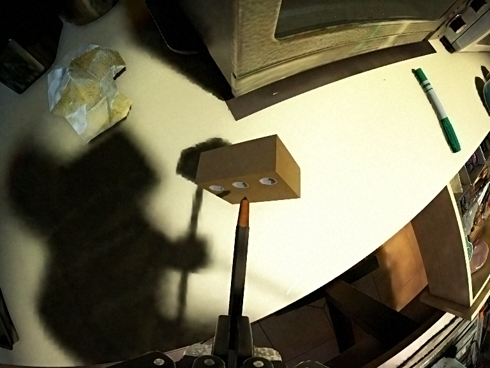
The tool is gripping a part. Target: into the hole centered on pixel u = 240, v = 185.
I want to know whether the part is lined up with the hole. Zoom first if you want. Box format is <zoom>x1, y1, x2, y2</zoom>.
<zoom>190, 130, 290, 230</zoom>
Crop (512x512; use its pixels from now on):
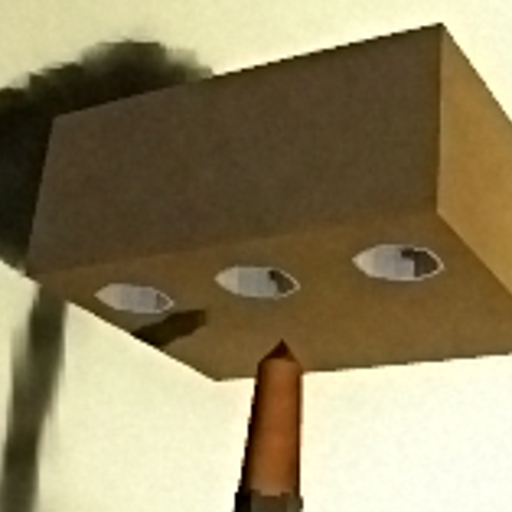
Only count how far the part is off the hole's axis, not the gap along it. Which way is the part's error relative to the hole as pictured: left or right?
Right
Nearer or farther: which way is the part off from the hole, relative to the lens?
Nearer
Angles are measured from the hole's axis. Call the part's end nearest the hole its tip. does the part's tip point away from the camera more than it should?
no
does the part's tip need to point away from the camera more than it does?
yes
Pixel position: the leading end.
(282, 339)
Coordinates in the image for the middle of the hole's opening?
(257, 282)
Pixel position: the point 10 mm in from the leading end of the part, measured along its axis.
(275, 424)
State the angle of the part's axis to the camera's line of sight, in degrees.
76°
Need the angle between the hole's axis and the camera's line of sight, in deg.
68°
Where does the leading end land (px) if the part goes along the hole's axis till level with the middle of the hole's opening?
(289, 267)
